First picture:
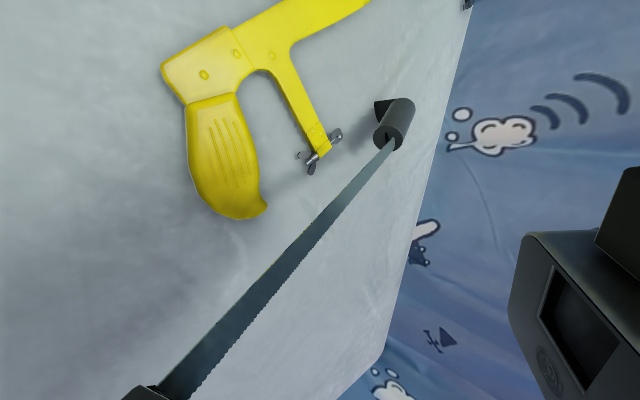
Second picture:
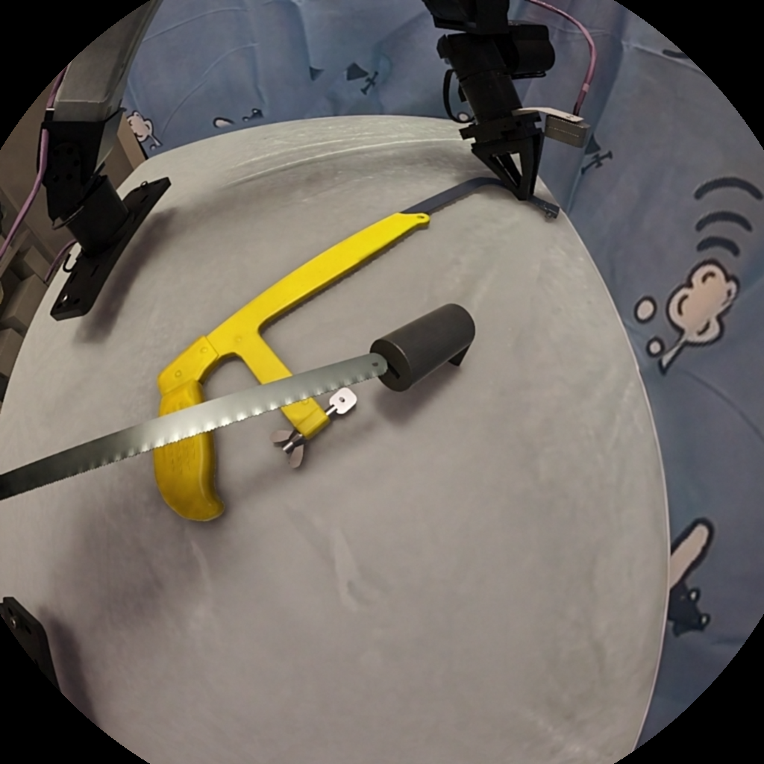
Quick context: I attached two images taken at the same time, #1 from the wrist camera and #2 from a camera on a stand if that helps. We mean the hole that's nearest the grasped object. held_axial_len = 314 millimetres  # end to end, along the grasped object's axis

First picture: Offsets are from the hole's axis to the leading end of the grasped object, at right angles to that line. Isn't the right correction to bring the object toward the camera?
No
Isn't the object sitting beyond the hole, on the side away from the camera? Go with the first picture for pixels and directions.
No
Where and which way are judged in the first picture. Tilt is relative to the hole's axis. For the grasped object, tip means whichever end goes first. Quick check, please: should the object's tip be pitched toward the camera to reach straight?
Yes
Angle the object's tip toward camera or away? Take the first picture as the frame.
toward
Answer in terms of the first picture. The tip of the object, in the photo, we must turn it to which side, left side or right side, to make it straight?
left
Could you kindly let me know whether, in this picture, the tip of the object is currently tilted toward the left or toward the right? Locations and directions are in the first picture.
The tip is tilted toward the right.
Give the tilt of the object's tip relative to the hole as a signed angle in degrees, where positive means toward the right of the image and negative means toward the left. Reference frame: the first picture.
+7.4°
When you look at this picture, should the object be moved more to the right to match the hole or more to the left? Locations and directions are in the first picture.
left
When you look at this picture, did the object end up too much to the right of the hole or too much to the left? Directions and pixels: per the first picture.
right
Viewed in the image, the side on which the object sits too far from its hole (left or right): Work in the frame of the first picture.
Right
